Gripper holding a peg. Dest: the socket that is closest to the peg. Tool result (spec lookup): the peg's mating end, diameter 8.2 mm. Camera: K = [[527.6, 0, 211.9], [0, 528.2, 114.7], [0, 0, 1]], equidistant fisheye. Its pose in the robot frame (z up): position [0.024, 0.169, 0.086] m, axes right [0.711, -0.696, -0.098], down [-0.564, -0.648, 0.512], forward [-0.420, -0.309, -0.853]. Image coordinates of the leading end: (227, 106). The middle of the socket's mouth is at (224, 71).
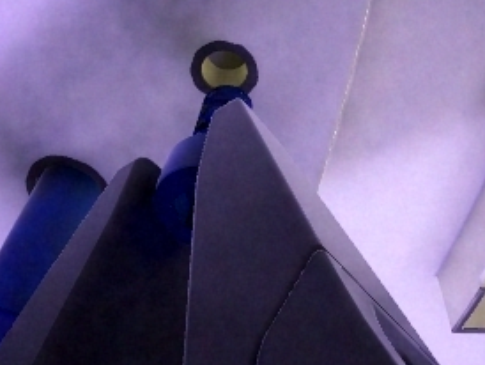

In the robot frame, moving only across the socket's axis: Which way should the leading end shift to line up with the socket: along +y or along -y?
+y
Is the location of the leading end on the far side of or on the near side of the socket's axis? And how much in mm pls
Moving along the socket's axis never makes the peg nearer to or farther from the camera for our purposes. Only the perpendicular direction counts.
Near side, 0.5 mm
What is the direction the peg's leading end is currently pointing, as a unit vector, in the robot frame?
[-0.02, -0.06, -1.00]
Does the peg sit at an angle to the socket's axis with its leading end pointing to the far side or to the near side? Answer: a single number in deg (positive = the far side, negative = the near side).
3.2
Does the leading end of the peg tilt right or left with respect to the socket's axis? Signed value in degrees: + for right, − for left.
2.1
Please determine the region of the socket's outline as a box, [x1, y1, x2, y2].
[201, 50, 247, 92]
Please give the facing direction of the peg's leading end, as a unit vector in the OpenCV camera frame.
[0.13, -0.46, 0.88]
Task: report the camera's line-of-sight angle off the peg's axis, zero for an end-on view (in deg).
27.0 degrees
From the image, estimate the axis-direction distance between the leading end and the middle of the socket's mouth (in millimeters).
13.4 mm
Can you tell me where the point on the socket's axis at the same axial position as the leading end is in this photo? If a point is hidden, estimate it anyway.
(217, 107)
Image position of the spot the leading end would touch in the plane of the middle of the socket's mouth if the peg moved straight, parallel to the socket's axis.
(232, 70)
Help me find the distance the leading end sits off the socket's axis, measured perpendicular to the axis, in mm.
1.7 mm
